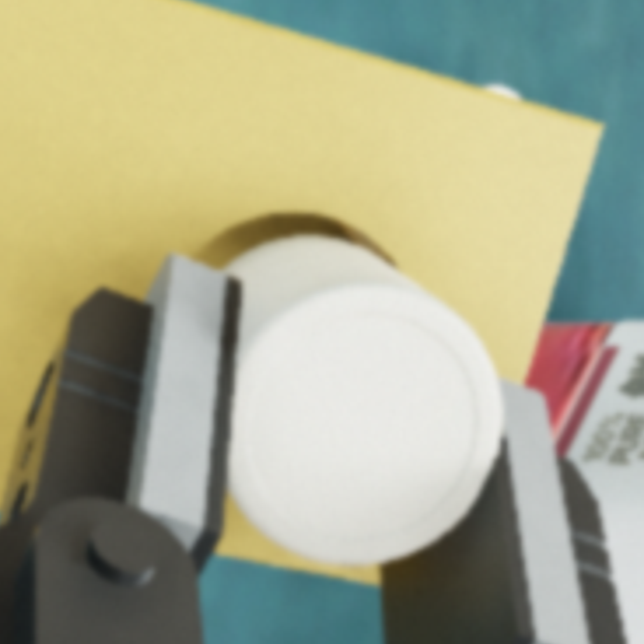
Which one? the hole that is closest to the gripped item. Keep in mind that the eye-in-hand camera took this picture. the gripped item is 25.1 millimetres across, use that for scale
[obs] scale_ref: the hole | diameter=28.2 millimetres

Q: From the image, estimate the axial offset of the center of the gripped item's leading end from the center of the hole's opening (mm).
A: 6.2 mm
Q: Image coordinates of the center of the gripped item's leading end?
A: (304, 361)
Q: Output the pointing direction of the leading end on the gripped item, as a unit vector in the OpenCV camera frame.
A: [-0.20, -0.27, 0.94]
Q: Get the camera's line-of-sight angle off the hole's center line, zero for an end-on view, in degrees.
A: 19 degrees
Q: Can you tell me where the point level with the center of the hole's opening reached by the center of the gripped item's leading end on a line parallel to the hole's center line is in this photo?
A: (288, 348)
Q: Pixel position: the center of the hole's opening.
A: (288, 350)
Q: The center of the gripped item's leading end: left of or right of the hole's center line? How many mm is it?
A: 0.0 mm
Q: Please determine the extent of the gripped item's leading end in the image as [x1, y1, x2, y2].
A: [178, 235, 427, 483]
